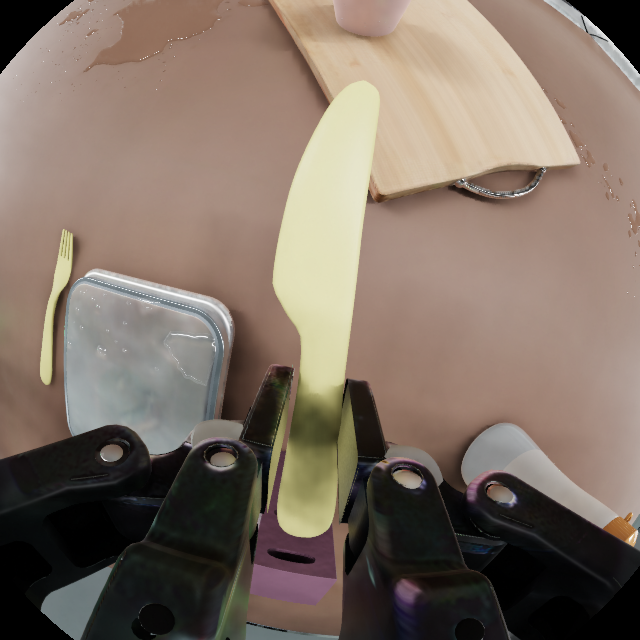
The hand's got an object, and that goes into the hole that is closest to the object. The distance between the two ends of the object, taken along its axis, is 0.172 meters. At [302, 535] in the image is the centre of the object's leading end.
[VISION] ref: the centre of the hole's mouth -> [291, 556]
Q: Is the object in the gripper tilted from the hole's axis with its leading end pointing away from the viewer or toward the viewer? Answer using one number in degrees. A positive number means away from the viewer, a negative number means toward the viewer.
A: 11

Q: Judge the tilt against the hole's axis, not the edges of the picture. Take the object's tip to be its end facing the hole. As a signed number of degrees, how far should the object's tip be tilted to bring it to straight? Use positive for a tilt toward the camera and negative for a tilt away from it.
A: +11°

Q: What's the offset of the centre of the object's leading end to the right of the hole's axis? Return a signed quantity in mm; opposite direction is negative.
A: -0.1

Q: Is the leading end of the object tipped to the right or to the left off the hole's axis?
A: right

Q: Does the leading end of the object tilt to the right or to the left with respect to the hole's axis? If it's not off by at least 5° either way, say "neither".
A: right
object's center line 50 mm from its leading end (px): [313, 457]
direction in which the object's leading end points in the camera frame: [-0.11, 0.97, 0.21]
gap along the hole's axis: 18.9 mm
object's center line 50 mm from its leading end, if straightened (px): [342, 452]
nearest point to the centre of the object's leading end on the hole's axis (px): [303, 535]
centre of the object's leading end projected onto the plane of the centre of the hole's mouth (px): [291, 556]
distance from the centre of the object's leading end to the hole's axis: 0.4 mm
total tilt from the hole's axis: 14°
